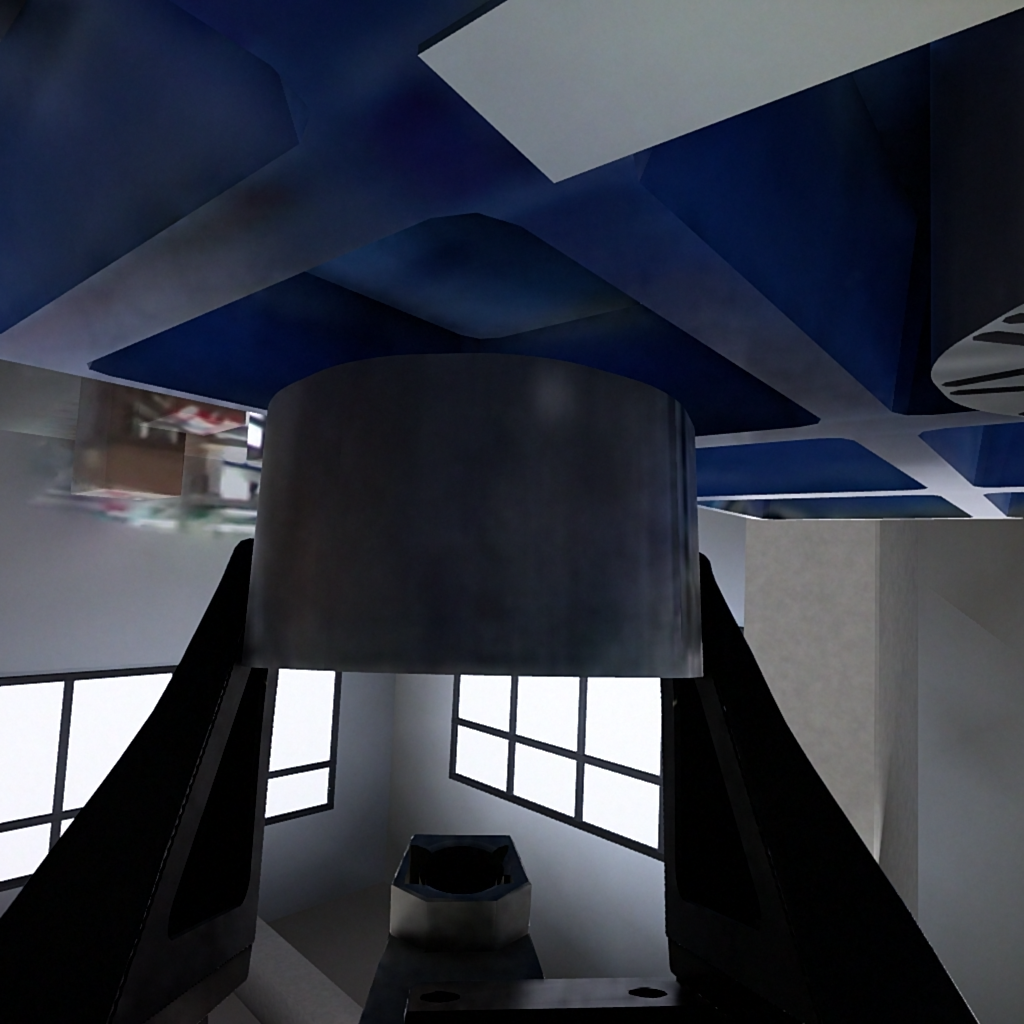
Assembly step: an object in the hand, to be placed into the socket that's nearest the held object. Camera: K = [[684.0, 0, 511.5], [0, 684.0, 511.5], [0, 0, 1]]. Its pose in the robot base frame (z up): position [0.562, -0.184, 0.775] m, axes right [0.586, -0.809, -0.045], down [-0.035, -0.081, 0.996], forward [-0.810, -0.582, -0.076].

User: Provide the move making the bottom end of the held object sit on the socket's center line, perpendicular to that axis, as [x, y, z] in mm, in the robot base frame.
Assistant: [-7.6, -3.1, 0.0]

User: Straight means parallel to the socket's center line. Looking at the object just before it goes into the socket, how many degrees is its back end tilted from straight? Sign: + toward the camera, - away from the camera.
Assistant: +8°

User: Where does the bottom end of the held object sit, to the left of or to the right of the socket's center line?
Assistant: Right

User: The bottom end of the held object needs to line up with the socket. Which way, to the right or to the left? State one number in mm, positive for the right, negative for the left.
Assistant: -1.5

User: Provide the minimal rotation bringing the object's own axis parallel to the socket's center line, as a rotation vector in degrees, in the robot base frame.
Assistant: [4, -7, 0]

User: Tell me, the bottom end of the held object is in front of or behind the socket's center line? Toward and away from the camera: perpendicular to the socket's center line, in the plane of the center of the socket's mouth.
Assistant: In front

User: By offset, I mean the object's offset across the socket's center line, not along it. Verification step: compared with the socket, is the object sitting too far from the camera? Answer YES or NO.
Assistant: NO

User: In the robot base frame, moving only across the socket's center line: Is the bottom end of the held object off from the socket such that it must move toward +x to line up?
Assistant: No

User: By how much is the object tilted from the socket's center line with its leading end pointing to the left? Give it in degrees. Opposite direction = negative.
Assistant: 1

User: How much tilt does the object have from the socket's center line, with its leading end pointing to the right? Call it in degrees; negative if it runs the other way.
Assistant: -1

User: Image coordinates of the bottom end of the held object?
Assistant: [483, 441]

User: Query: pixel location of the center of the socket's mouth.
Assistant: [477, 398]

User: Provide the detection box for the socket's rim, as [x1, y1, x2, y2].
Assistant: [72, 196, 831, 456]

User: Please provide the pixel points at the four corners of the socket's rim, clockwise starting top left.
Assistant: [72, 367], [478, 196], [831, 424], [477, 456]

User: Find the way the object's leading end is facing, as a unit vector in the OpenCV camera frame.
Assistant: [0.02, -0.98, 0.21]

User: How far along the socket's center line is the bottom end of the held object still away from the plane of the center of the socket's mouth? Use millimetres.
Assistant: 10.0 mm

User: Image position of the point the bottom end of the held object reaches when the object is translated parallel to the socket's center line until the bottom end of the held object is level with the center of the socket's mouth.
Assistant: [486, 388]

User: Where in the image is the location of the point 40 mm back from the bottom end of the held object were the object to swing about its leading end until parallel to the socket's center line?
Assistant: [472, 663]
